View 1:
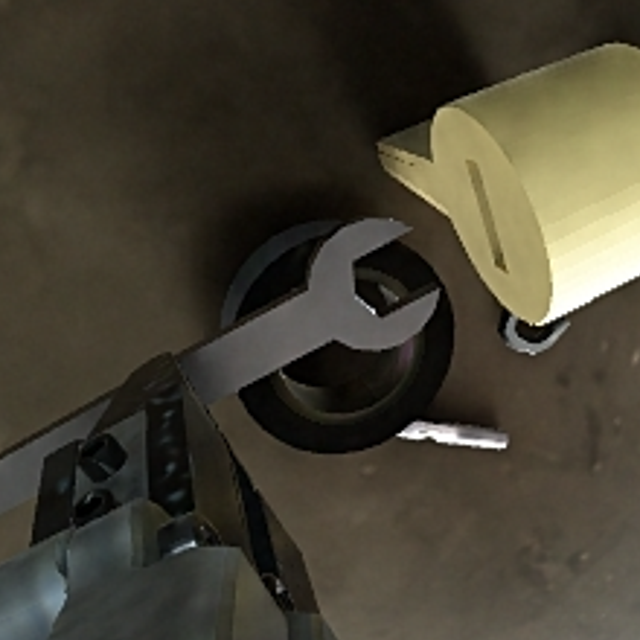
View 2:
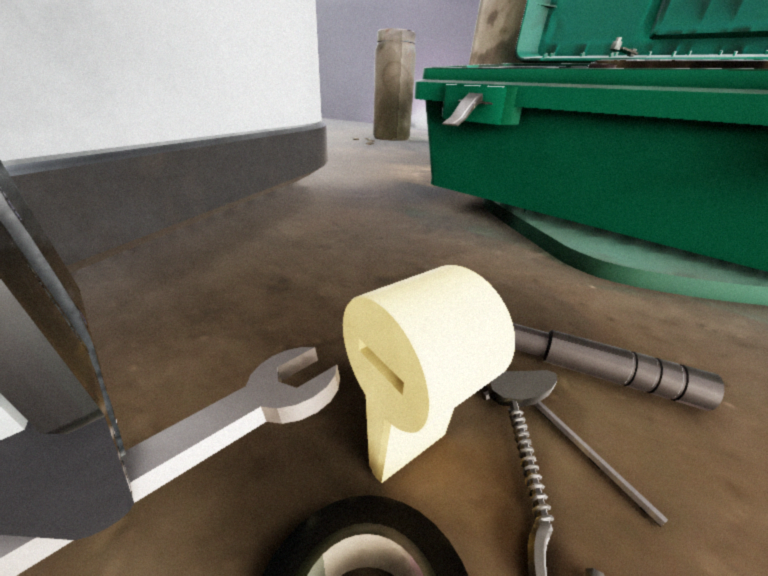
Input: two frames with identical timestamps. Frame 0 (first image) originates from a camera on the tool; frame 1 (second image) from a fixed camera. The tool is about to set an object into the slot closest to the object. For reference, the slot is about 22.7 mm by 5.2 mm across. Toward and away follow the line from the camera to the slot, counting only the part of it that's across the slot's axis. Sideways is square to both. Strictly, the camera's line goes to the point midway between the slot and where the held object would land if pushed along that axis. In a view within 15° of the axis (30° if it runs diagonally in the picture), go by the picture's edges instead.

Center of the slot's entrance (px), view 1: [487, 217]
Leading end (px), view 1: [423, 256]
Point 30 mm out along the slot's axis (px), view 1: [338, 284]
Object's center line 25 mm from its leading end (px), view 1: [289, 327]
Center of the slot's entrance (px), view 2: [379, 364]
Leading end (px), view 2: [327, 362]
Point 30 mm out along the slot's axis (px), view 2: [283, 414]
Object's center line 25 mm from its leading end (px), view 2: [231, 417]
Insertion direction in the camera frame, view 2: [0.80, -0.28, 0.53]
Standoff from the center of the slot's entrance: 16.1 mm
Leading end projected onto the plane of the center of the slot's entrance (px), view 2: [375, 339]
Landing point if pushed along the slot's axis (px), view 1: [505, 218]

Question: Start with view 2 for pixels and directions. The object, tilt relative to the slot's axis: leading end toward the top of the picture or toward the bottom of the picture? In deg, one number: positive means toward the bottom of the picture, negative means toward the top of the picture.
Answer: -5

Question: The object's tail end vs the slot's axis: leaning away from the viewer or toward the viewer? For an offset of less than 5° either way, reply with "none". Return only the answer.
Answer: none

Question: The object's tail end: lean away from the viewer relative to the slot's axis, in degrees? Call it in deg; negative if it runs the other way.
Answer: -1

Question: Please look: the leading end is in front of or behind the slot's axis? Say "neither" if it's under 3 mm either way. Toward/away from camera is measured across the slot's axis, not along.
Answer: In front

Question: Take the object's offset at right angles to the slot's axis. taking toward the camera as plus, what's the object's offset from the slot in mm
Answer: +5.0 mm

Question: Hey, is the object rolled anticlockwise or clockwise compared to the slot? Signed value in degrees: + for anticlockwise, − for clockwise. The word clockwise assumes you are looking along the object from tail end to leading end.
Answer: 10

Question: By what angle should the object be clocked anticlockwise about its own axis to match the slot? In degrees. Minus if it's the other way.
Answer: -10

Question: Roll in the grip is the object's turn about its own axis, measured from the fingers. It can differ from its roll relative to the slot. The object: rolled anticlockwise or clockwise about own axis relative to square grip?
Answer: Anticlockwise

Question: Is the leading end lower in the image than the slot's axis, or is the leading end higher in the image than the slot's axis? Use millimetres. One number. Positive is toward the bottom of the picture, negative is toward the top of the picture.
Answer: -7.1
